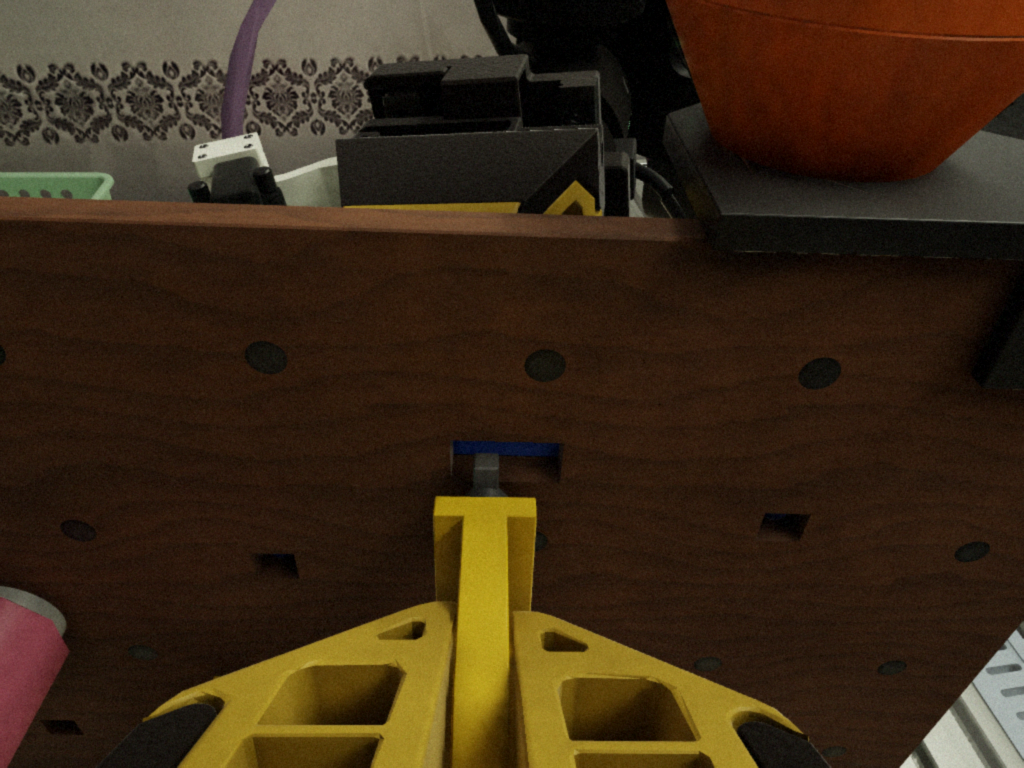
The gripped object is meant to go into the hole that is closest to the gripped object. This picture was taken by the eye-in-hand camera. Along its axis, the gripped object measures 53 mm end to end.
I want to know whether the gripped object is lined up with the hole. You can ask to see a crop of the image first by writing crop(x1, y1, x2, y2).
crop(260, 288, 740, 768)
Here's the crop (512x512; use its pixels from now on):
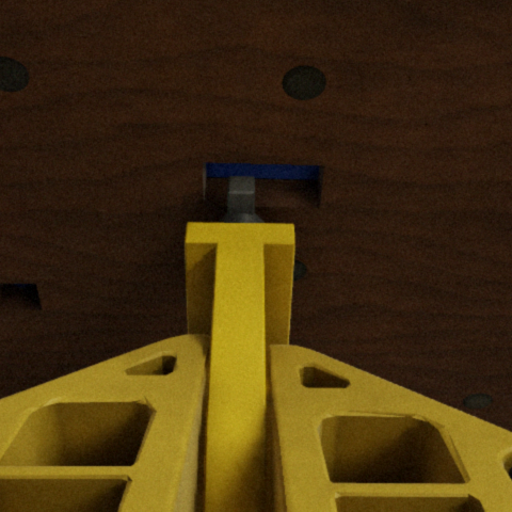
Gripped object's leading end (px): (240, 216)
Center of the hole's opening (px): (262, 185)
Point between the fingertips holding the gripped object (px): (237, 383)
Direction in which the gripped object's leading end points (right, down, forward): [-0.02, -0.54, 0.84]
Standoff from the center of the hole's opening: 1.5 mm
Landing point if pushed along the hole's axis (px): (241, 208)

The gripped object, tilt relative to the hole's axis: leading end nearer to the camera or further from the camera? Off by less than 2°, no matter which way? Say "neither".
Further

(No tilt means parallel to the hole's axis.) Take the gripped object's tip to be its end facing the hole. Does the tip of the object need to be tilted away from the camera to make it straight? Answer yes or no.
no

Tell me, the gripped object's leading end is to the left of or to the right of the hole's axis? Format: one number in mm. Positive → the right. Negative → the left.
-3.2

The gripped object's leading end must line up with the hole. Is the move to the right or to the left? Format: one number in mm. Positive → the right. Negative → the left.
3.2

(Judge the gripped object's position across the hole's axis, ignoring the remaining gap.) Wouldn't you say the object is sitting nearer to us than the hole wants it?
No

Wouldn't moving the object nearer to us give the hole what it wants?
Yes

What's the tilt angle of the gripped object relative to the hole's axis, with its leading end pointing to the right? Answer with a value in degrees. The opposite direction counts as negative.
-1
